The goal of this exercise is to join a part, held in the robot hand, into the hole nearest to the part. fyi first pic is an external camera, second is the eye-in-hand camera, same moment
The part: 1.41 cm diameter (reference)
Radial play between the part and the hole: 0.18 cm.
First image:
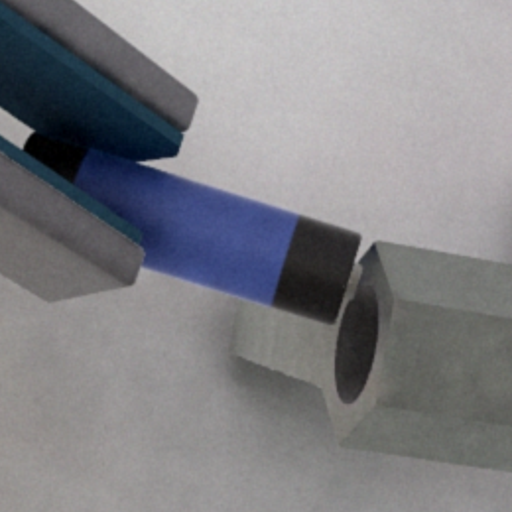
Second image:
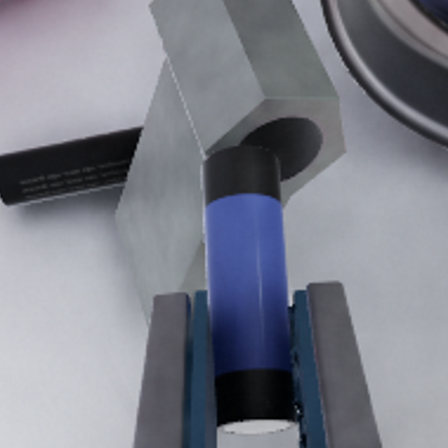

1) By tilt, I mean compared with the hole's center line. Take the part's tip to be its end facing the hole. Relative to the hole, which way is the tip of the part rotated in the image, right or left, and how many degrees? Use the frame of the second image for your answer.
Right, 17 degrees
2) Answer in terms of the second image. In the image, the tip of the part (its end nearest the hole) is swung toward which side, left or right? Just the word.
right
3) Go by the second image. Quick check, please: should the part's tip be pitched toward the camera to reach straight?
No
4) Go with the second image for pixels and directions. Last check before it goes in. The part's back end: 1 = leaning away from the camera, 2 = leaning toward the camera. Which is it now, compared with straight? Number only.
1
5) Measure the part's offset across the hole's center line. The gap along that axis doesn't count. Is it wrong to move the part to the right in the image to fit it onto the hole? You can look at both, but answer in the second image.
No
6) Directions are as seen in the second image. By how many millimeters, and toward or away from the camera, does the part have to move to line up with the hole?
5.3 mm away from the camera.
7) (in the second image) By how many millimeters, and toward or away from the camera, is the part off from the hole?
5.3 mm toward the camera.
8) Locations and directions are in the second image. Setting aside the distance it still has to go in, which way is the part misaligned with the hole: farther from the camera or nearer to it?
Nearer
